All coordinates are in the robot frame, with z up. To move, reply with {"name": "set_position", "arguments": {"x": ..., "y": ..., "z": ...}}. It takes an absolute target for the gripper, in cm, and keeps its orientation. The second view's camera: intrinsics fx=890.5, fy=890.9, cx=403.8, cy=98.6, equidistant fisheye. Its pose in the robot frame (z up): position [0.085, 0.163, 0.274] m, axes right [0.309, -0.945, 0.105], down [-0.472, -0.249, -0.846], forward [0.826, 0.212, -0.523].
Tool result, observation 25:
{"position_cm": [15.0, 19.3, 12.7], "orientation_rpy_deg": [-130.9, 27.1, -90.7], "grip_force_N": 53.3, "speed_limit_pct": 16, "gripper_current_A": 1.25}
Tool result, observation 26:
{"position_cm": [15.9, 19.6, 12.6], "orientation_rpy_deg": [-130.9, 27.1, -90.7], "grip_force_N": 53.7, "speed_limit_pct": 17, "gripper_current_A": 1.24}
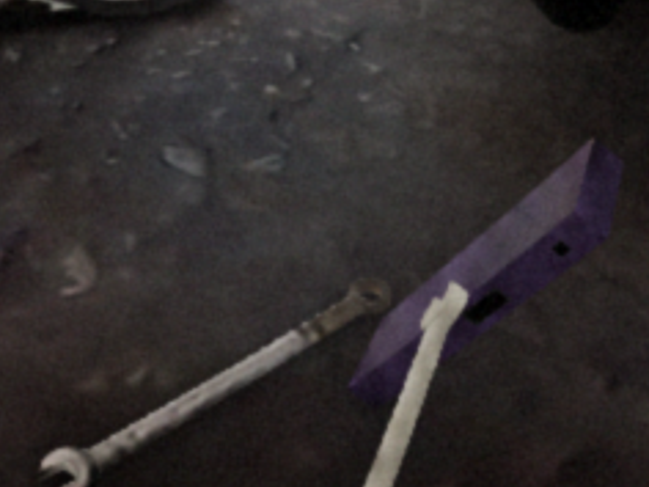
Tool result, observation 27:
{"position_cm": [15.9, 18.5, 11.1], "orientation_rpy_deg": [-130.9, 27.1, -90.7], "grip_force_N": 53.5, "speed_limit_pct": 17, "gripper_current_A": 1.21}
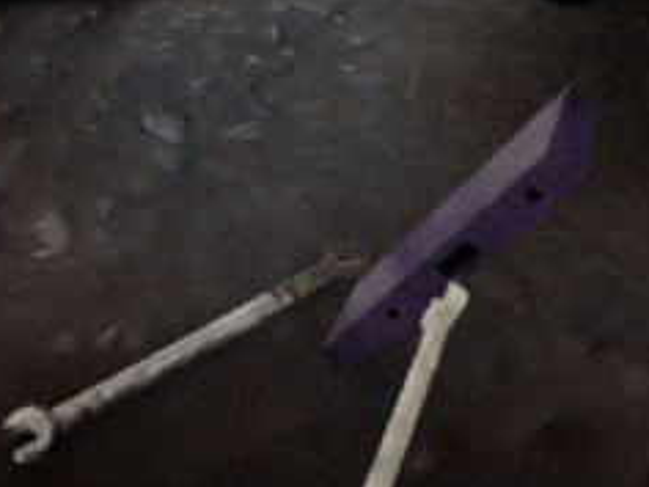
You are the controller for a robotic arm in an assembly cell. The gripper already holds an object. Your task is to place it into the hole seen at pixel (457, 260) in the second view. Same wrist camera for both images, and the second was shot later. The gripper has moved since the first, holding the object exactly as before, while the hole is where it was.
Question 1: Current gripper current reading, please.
1.21 A
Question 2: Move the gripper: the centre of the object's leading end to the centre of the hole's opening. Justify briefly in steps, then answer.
Now at [15.9, 18.5, 11.1]
Move by [1.8, 0.2, -0.3]
x: 15.9 + 1.8 = 17.7
y: 18.5 + 0.2 = 18.7
z: 11.1 - 0.3 = 10.8
So: {"name": "set_position", "arguments": {"x": 17.7, "y": 18.7, "z": 10.8}}
